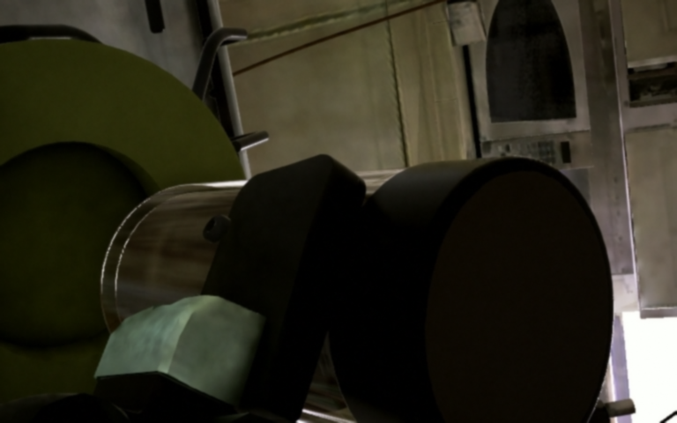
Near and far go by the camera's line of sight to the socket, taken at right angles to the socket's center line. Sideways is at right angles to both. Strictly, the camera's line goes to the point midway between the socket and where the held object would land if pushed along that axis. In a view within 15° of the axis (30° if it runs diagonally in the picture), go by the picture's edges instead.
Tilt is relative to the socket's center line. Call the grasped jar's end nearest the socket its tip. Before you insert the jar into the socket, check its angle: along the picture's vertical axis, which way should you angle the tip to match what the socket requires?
Up
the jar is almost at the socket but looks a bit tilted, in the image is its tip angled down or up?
its tip is angled down.
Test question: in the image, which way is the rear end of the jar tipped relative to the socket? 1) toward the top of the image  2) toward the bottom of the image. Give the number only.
1
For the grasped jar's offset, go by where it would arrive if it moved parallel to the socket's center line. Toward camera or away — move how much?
22 mm toward the camera.
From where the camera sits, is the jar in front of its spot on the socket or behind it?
behind
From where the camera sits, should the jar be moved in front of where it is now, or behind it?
in front
